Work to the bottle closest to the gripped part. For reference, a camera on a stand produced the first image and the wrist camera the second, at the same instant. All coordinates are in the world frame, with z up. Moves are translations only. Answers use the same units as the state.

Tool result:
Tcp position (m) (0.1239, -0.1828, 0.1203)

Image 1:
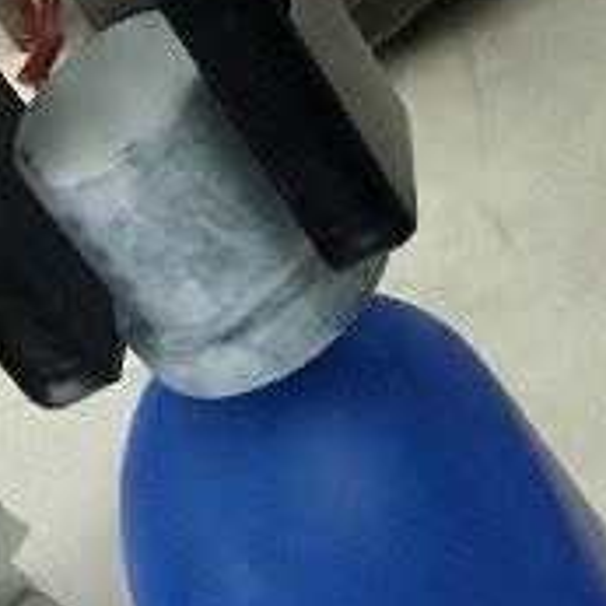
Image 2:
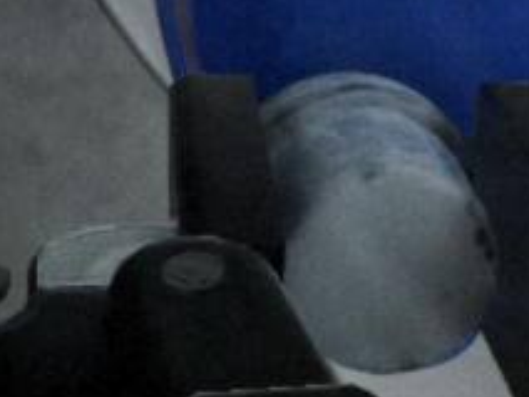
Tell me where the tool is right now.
(0.1239, -0.1828, 0.1203)

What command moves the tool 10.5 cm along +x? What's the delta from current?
(0.1050, 0.0000, 0.0000)
